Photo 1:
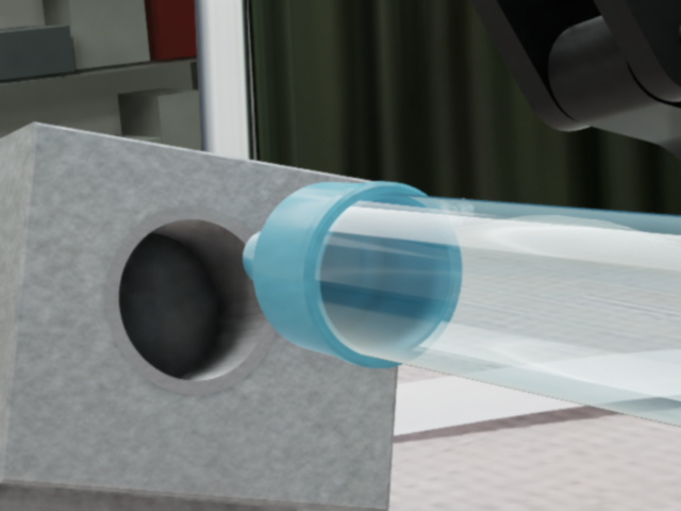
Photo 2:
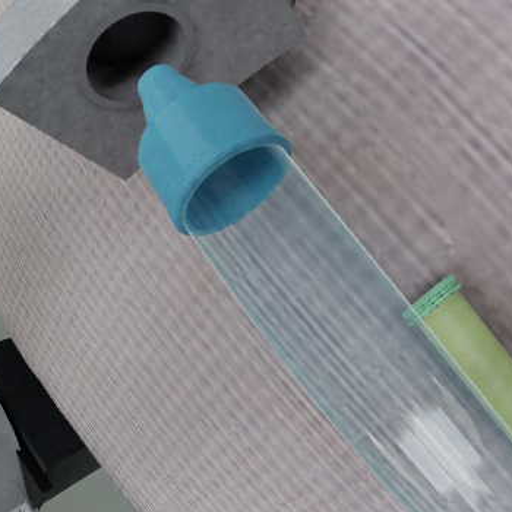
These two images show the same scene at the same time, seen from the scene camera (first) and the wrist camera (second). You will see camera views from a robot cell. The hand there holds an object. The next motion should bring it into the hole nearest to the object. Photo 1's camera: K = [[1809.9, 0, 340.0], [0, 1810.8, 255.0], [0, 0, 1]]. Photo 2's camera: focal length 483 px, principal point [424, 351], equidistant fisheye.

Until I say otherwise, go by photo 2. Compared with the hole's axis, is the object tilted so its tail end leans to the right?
Yes
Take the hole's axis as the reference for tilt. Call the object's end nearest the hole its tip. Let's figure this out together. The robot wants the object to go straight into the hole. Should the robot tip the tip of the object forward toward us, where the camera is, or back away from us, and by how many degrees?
Back away from us, 8 degrees.
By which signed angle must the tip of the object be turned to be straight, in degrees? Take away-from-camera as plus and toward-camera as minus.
+8°
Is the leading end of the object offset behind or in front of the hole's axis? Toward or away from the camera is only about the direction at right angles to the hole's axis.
In front
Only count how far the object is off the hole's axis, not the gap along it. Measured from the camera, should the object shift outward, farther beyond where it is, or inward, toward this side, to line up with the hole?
Outward
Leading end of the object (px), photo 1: [265, 257]
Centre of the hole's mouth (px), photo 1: [194, 299]
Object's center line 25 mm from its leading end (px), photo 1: [325, 266]
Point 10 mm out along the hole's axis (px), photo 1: [213, 295]
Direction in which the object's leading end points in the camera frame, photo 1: [-0.51, -0.07, 0.86]
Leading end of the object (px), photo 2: [154, 78]
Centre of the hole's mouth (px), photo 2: [137, 58]
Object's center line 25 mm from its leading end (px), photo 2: [192, 131]
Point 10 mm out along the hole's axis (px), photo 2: [144, 73]
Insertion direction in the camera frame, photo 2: [-0.57, -0.81, 0.14]
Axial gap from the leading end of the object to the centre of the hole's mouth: 26.0 mm
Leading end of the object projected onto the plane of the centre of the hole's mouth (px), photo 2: [134, 38]
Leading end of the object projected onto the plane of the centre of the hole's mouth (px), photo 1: [213, 269]
